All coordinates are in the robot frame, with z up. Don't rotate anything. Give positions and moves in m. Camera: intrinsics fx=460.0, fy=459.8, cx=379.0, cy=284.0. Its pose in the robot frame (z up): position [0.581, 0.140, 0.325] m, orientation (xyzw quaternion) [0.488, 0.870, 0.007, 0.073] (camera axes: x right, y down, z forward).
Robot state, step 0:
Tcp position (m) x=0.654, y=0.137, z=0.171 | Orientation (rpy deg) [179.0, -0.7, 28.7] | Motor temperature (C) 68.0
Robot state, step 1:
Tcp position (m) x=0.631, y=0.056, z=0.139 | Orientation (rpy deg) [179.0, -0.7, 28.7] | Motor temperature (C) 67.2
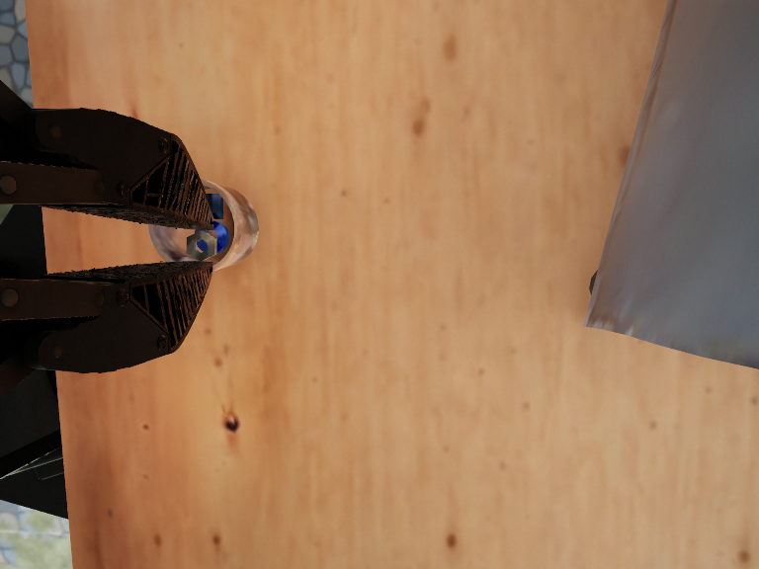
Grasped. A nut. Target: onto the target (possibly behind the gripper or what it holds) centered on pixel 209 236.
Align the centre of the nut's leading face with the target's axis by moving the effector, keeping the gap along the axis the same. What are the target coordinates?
x=0.632, y=0.046, z=0.139

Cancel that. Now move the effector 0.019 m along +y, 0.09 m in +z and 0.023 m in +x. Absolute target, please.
x=0.654, y=0.075, z=0.229
